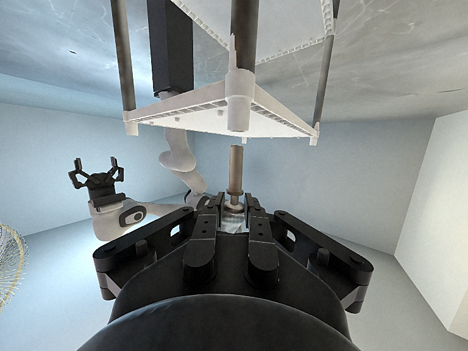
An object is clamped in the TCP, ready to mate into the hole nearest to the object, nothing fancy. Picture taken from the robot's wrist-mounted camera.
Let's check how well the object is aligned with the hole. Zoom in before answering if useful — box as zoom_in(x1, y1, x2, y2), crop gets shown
zoom_in(180, 110, 280, 210)
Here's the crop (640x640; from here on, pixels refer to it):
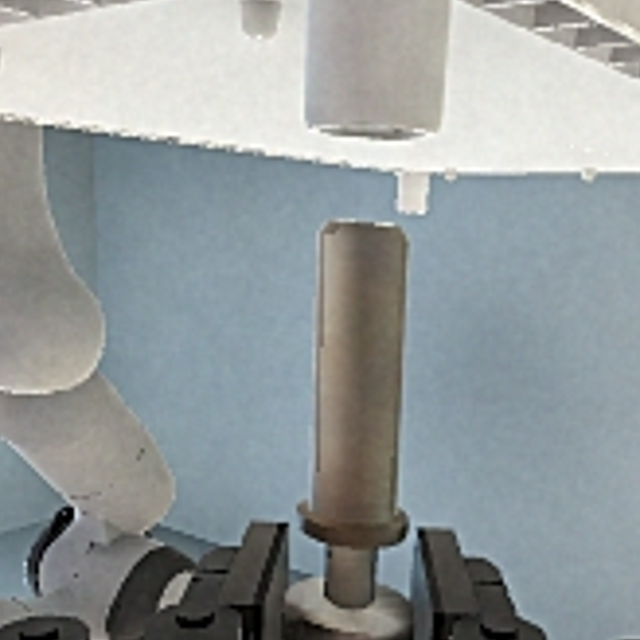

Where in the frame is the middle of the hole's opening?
(372, 133)

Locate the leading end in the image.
(364, 219)

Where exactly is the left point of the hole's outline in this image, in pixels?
(320, 131)

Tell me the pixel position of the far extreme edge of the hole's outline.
(372, 138)

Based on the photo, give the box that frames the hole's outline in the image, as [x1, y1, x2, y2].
[321, 126, 424, 138]

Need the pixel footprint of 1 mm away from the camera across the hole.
0.7

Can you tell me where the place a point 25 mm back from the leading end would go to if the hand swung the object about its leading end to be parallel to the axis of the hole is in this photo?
(356, 384)

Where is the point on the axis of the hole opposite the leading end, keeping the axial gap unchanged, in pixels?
(368, 220)

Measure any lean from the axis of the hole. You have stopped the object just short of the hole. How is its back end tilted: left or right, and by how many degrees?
Left, 1.6°

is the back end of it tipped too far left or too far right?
left

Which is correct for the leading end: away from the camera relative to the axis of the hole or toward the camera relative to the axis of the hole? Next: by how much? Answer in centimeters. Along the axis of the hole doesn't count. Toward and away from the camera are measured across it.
Unclear from this view: somewhere between 1.30 cm toward and 0.90 cm away. I'd look again from closer, or from another side.

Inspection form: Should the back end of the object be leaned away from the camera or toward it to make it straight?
The back end should be leaned 6.1° toward the camera.

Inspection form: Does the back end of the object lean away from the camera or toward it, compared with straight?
The back end leans 6.1° away from the camera.
